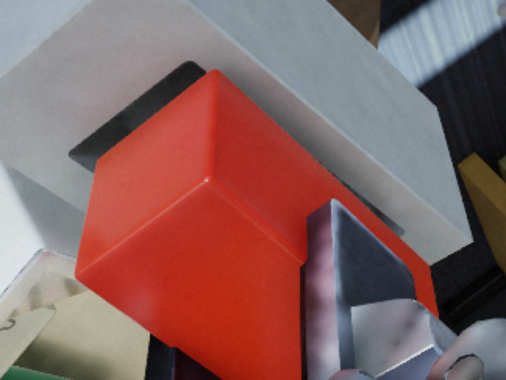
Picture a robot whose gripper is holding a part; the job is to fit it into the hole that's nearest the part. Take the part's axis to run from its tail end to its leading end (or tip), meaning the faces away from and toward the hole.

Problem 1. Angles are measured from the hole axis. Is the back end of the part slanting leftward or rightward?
It slants leftward.
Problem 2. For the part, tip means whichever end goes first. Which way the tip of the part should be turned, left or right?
It should be turned to the left.
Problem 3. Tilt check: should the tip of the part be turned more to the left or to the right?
left
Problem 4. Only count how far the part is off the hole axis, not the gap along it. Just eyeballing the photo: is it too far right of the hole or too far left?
It's too far right.
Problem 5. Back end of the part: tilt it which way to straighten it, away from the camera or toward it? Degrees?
Away from the camera, 8°
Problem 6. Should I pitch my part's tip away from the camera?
No.
